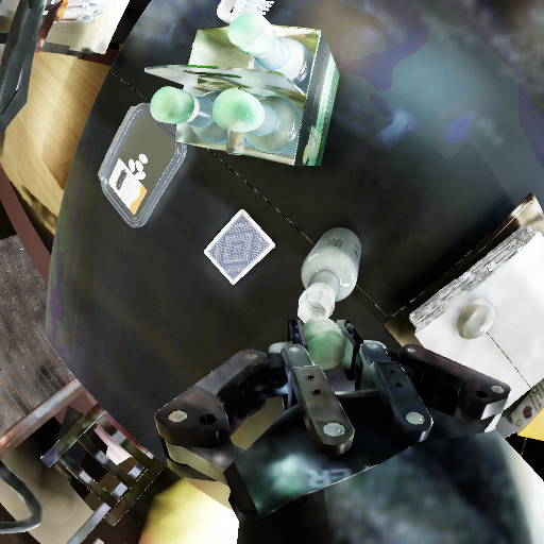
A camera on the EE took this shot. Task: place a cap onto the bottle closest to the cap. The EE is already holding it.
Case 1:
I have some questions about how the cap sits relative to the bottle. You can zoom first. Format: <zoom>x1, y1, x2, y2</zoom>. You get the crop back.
<zoom>250, 290, 360, 400</zoom>
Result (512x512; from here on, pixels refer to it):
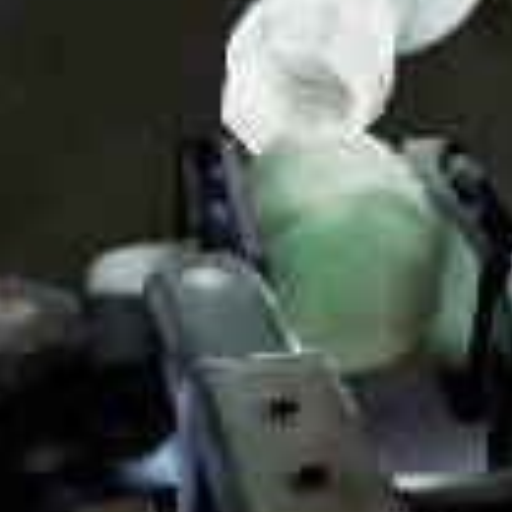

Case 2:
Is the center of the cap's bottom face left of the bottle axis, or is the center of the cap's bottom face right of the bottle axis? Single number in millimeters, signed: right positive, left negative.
8.6

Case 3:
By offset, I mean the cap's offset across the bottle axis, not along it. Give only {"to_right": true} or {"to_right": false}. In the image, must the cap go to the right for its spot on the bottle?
{"to_right": false}

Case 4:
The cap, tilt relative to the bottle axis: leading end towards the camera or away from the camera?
Away

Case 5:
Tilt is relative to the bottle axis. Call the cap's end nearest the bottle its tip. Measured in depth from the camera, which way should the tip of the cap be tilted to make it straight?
Toward the camera

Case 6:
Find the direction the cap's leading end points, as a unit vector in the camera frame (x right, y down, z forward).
[-0.02, -0.22, 0.98]

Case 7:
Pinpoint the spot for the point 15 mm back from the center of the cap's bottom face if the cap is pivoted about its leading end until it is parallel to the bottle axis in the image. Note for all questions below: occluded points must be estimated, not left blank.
(296, 281)

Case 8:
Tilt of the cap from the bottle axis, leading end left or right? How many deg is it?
18° left

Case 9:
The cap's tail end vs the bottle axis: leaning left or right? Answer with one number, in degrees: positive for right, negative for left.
18

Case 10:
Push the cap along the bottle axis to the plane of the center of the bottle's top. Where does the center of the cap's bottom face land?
(337, 165)

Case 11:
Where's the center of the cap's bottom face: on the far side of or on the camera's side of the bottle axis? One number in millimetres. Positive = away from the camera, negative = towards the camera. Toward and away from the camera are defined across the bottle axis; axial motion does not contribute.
6.2

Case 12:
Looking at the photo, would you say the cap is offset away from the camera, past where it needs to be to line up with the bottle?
Yes

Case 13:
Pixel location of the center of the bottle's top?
(292, 107)

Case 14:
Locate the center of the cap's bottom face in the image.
(320, 214)

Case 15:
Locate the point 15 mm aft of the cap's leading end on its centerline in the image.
(342, 268)
